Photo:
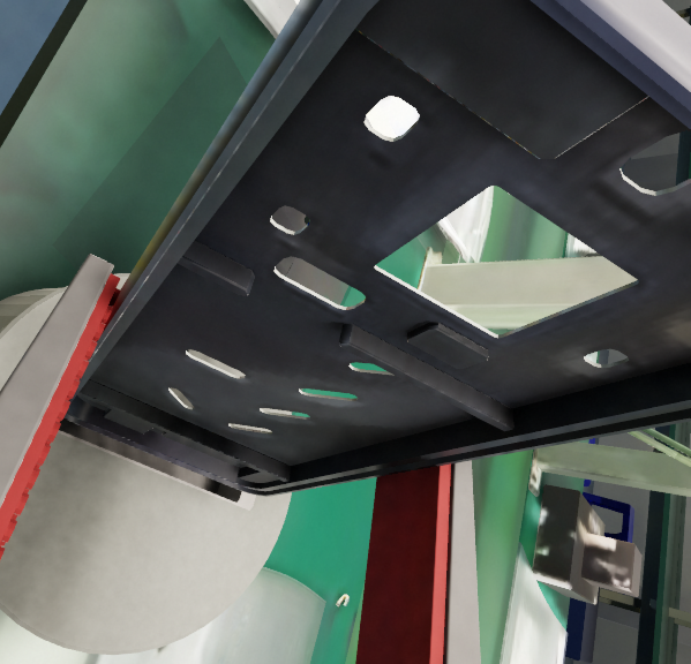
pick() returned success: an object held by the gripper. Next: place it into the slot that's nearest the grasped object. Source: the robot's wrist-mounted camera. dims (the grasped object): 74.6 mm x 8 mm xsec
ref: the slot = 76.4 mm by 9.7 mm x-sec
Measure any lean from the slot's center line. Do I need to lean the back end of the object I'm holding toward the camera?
No.

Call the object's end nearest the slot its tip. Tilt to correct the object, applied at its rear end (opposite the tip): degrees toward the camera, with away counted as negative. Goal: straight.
-8°

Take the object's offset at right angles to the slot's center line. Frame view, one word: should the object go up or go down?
down

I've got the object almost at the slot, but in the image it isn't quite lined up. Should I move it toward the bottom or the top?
bottom

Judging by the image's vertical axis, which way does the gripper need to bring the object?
Down

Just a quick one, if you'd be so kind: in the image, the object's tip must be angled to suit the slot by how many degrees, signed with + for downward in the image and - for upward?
-9°

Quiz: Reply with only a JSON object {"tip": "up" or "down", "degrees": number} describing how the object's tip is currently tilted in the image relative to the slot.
{"tip": "down", "degrees": 9}
